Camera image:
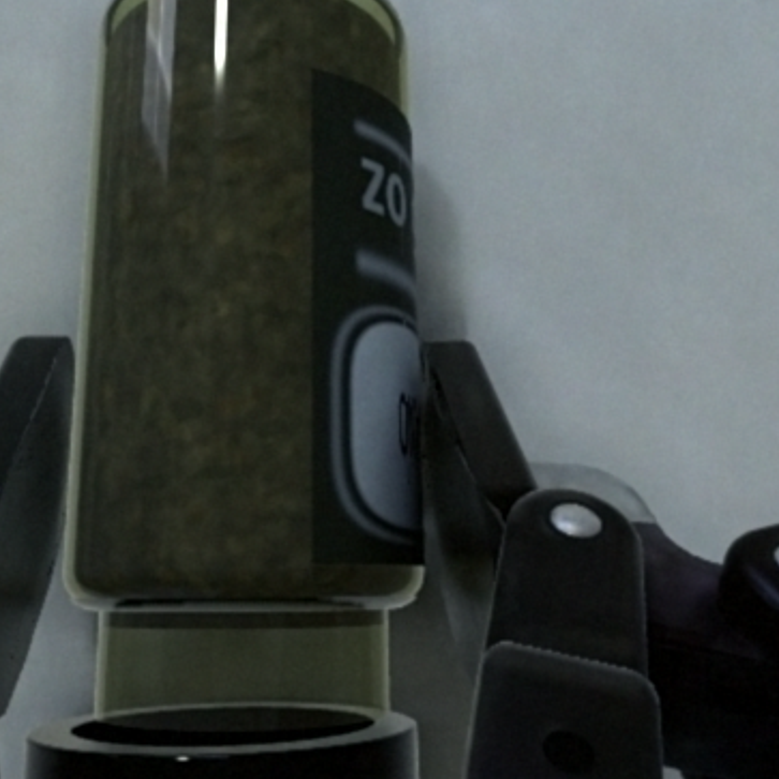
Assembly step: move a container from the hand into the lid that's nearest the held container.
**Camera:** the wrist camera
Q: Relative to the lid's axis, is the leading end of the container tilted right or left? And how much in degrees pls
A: left, 1 degree
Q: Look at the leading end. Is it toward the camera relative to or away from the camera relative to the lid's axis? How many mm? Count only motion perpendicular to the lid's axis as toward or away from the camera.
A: away, 2 mm
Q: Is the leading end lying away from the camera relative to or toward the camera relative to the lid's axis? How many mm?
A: away, 2 mm
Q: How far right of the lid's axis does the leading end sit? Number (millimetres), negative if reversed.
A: 2
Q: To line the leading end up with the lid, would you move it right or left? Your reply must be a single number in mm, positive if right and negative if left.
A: -2
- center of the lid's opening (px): (225, 723)
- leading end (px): (243, 711)
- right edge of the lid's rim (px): (375, 719)
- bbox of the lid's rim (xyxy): [68, 706, 373, 746]
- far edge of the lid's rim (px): (226, 706)
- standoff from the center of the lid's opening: 1 mm
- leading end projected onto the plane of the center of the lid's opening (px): (243, 721)
